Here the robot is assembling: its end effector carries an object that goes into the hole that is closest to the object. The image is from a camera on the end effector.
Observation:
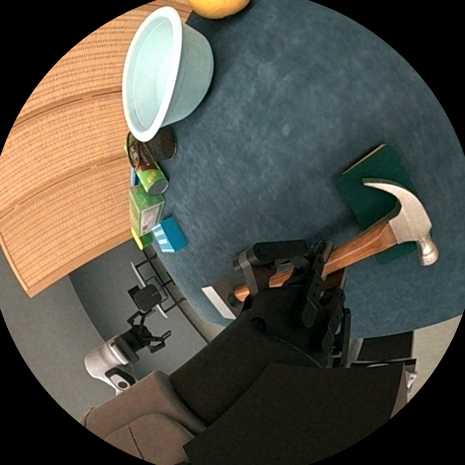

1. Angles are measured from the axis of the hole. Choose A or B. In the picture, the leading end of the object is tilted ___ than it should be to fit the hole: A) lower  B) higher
A
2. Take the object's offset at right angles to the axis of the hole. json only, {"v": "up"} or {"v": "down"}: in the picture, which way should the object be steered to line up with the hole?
{"v": "down"}
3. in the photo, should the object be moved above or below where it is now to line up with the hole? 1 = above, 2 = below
2
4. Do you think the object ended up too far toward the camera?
No
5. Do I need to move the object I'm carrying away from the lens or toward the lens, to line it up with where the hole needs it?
I need to move it toward the lens.
